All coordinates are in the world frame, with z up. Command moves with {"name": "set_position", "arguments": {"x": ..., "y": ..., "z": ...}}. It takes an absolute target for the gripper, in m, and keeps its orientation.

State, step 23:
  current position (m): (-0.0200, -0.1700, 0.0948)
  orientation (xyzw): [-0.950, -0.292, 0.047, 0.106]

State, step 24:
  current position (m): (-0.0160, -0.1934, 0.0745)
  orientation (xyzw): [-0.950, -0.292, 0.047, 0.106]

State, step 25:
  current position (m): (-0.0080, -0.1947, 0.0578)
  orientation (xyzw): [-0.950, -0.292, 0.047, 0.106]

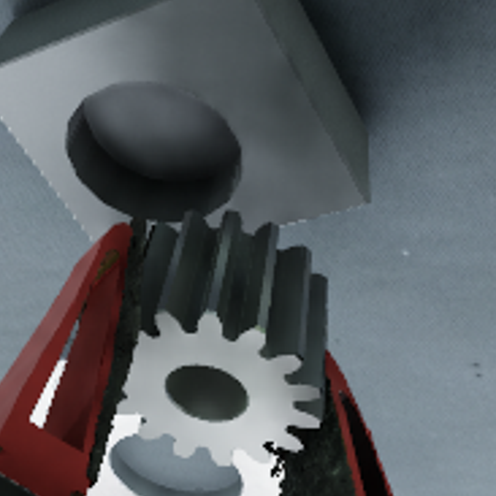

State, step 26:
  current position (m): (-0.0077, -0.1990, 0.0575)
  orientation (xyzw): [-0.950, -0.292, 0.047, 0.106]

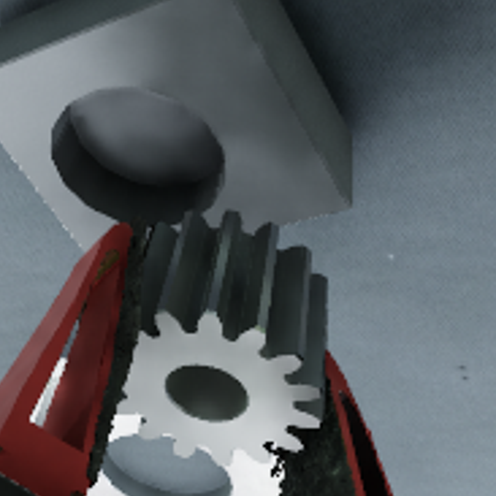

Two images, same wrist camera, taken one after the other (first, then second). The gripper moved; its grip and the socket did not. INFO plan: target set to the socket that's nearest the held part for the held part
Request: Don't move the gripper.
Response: {"name": "set_position", "arguments": {"x": -0.0077, "y": -0.1990, "z": 0.0575}}
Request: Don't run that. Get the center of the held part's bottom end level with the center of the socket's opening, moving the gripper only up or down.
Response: {"name": "set_position", "arguments": {"x": -0.0077, "y": -0.1990, "z": 0.0304}}
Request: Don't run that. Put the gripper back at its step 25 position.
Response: {"name": "set_position", "arguments": {"x": -0.0080, "y": -0.1947, "z": 0.0578}}
